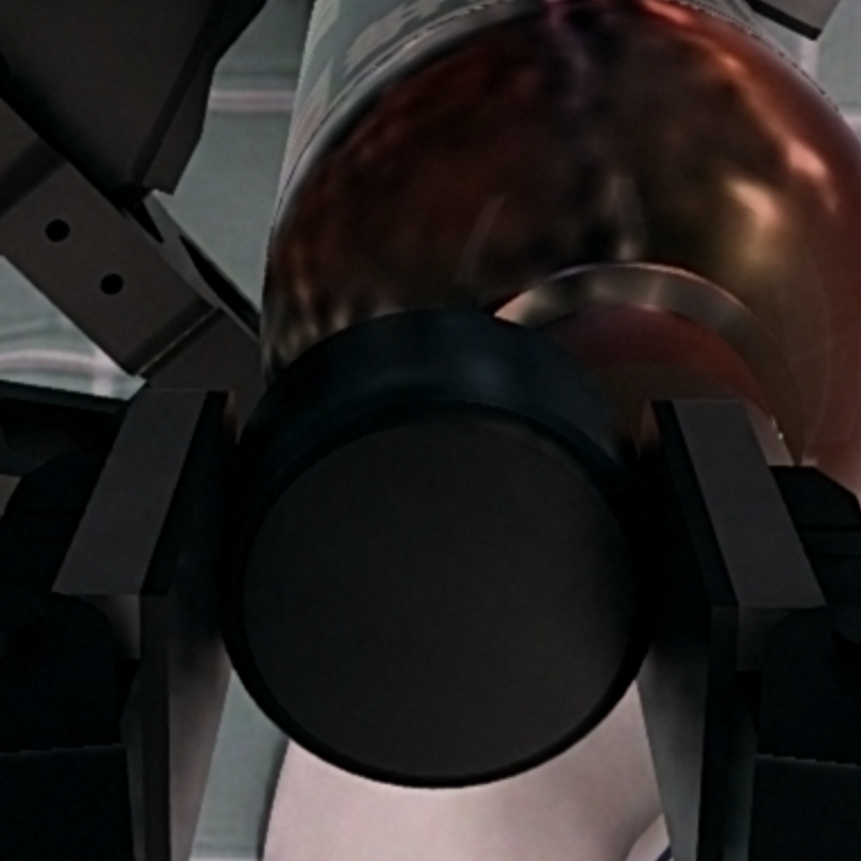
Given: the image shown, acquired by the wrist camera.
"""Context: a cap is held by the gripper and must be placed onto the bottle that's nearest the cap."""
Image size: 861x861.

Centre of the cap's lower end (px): [436, 501]
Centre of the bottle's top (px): [637, 516]
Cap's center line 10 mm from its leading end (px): [437, 560]
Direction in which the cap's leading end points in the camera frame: [-0.01, -0.30, 0.96]
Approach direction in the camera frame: [-0.03, -0.28, 0.96]
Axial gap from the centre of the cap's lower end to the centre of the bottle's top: 4.0 mm
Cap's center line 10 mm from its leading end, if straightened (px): [439, 558]
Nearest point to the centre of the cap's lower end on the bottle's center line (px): [643, 538]
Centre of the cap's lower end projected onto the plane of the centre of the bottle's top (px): [435, 479]

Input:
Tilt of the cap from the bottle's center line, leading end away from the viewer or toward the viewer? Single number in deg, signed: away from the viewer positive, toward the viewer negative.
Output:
-1

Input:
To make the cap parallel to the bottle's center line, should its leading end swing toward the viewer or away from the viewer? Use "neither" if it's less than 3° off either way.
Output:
neither

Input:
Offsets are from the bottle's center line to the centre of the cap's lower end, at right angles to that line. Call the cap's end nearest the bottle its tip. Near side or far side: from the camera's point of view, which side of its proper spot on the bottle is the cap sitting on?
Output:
Near side
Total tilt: 1°
